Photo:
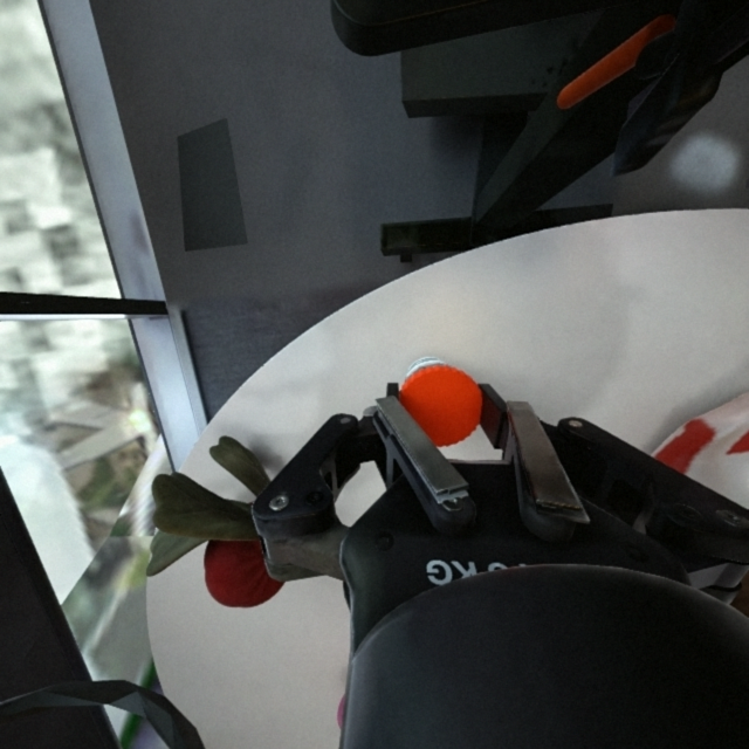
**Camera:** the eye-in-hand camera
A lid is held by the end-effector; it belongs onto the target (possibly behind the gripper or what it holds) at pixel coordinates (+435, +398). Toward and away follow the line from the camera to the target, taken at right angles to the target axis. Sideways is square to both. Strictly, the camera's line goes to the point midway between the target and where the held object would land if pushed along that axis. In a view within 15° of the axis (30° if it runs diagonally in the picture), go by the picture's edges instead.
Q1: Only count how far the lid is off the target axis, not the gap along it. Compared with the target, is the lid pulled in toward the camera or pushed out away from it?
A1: Pushed out
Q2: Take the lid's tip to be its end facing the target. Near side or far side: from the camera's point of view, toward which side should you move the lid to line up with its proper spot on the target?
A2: Near side
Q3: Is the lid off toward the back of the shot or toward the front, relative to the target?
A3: Toward the back
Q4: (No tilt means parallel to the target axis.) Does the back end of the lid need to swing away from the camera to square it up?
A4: No
